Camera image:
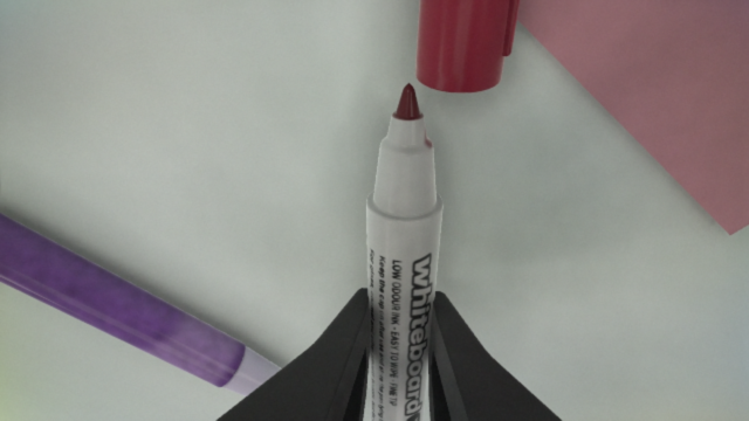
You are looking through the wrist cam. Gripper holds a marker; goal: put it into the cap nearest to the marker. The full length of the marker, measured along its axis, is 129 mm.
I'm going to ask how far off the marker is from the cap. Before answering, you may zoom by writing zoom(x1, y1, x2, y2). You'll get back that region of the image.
zoom(280, 0, 540, 260)
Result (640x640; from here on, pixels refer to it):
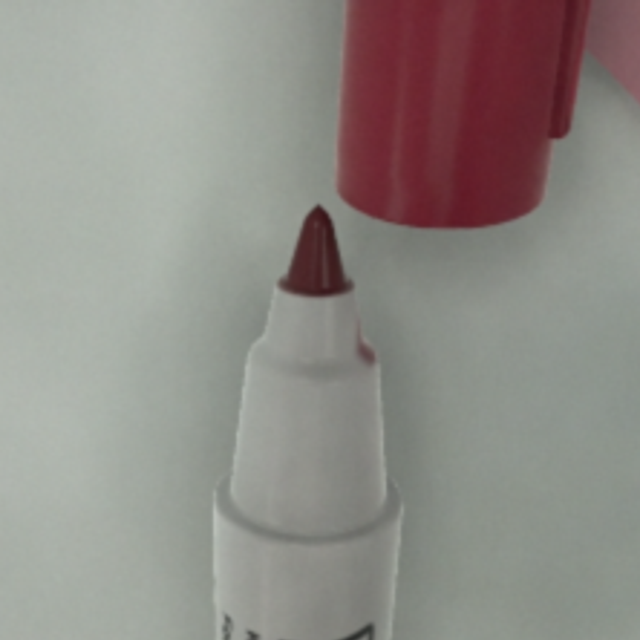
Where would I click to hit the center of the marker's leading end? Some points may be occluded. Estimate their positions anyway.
[318, 203]
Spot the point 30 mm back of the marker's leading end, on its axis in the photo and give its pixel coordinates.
[305, 541]
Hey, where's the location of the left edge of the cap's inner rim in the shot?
[345, 185]
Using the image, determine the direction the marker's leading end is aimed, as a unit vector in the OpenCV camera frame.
[0.00, -0.85, -0.53]
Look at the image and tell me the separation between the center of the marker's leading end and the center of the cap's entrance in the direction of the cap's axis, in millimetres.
1 mm
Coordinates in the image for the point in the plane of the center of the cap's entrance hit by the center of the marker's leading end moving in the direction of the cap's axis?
[318, 195]
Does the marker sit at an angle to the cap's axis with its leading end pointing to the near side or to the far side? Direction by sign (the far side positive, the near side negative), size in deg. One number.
6
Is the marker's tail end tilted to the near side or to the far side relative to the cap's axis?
Near side
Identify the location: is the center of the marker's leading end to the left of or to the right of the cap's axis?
Left
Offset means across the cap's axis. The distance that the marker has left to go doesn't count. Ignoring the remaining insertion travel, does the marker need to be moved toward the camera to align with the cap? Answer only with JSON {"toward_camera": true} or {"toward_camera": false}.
{"toward_camera": false}
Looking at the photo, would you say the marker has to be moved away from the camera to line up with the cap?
Yes
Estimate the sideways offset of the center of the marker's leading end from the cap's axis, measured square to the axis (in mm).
9 mm
